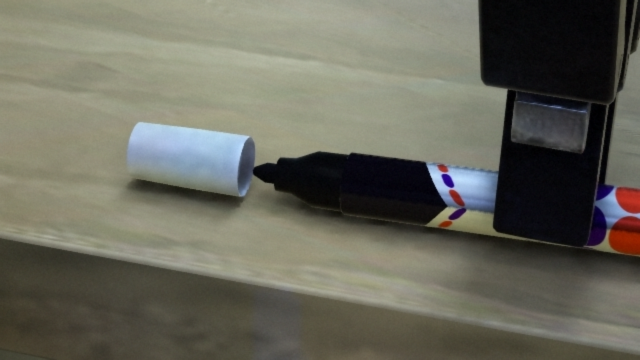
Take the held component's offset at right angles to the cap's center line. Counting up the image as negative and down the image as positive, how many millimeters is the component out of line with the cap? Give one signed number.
+0.7 mm
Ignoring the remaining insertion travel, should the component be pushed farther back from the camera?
No.
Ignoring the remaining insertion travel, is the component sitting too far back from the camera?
Yes.
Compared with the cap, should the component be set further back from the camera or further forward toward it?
Further forward
